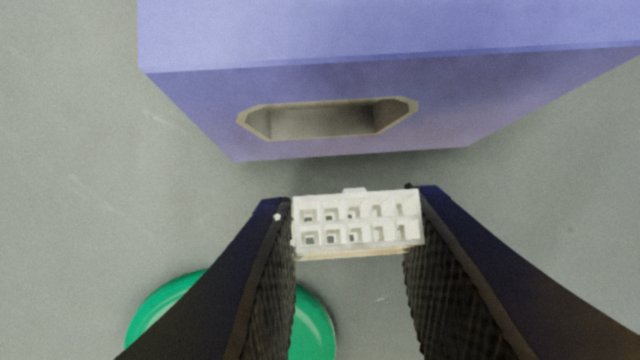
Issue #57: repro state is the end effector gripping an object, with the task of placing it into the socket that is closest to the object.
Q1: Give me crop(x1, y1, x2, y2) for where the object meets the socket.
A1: crop(160, 0, 490, 330)
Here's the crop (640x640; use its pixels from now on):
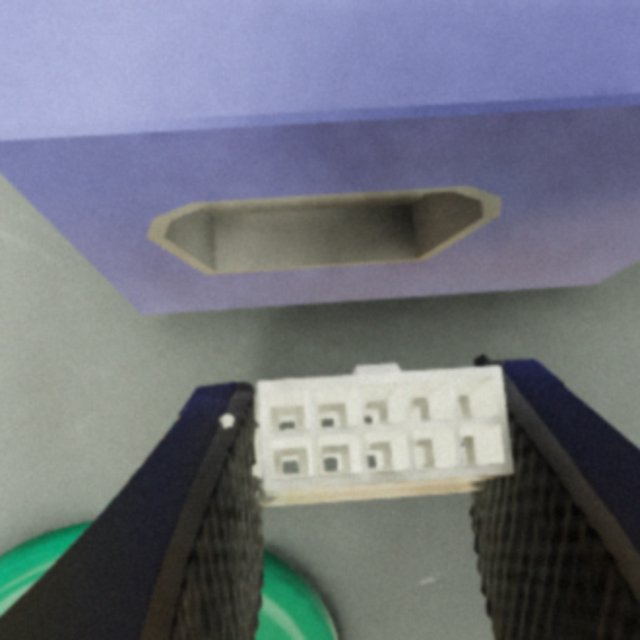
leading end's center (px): (365, 382)
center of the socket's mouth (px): (323, 236)
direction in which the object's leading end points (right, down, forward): [-0.07, -0.98, 0.21]
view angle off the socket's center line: 75°
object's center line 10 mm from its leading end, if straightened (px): (373, 479)
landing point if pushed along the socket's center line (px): (352, 234)
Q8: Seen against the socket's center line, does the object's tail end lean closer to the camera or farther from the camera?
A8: closer
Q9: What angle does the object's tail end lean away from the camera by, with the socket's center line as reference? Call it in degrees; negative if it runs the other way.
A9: -5
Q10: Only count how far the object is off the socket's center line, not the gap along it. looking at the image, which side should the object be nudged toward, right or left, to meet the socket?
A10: left
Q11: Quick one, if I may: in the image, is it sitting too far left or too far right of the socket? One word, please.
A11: right
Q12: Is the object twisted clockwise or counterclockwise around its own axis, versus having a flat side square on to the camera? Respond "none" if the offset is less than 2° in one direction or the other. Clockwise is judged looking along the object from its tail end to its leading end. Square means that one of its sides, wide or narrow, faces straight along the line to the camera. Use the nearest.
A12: clockwise
